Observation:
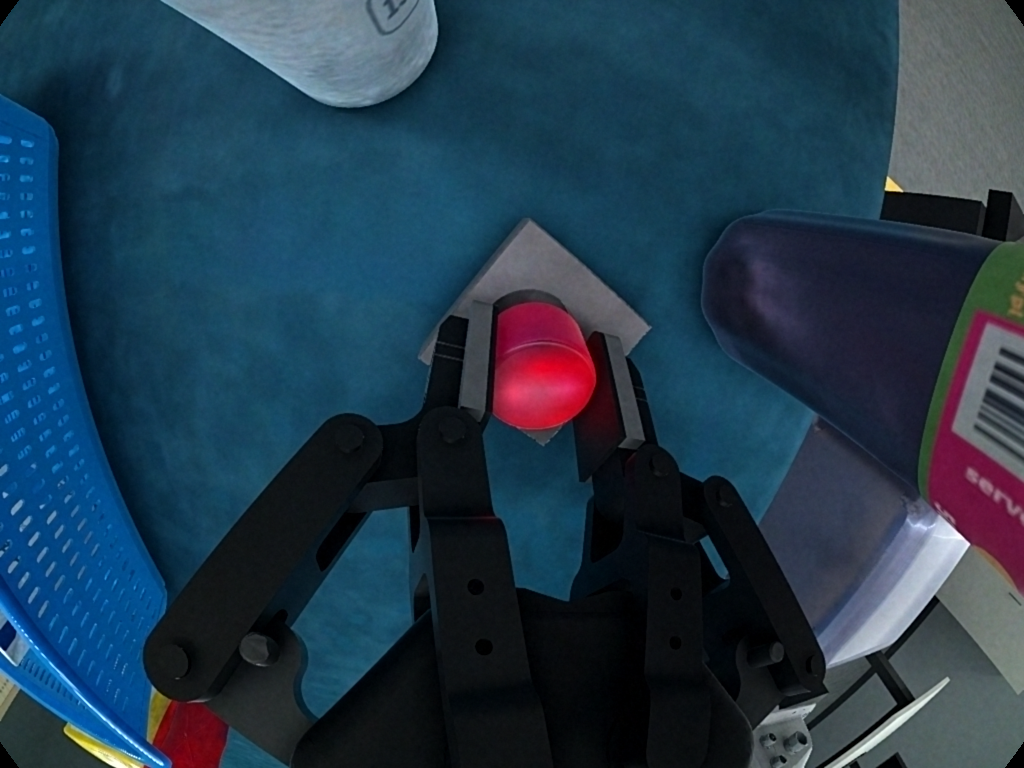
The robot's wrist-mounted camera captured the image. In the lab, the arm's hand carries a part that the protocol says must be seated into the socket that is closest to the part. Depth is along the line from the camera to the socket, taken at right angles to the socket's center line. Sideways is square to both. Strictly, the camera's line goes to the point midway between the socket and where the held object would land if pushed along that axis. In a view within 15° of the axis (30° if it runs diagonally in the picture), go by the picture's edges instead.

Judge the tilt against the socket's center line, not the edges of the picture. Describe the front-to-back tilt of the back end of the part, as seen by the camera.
Leaning away from the camera
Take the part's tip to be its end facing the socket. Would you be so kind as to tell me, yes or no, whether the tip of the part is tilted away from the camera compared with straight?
No
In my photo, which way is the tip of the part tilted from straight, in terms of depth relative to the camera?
Toward the camera
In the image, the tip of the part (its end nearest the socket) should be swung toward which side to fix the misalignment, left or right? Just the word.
left
